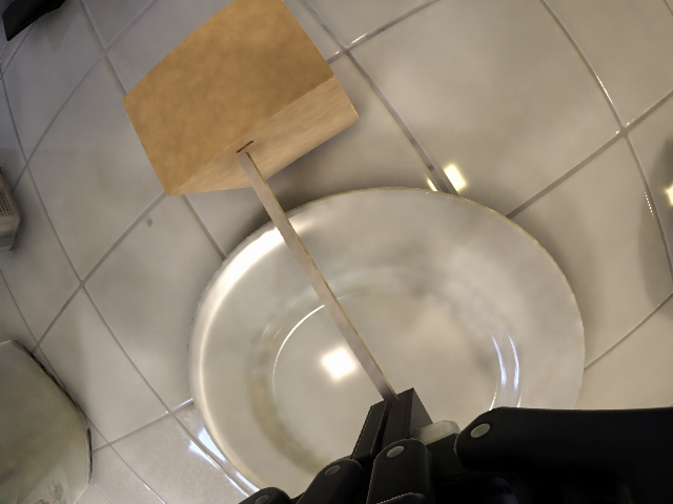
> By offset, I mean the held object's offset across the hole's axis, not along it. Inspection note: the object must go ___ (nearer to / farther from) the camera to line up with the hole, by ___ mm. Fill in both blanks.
Nearer to, 5.2 mm
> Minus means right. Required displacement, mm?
-1.9 mm
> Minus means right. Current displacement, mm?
1.9 mm
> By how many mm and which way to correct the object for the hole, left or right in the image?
1.9 mm right
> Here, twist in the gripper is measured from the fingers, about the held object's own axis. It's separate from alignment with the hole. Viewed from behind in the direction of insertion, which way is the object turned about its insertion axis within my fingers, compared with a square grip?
Anticlockwise
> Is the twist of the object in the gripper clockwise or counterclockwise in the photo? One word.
counterclockwise
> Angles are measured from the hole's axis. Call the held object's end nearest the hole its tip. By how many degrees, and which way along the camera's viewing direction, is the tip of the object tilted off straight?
6° away from the camera
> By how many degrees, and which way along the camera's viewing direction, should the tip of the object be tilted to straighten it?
6° toward the camera
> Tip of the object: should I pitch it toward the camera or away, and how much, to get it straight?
Toward, 6°
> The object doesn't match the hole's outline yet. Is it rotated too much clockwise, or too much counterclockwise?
It's rotated too much counterclockwise.
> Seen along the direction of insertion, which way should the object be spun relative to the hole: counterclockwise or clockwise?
It should be spun clockwise.
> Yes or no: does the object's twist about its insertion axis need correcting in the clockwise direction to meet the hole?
Yes
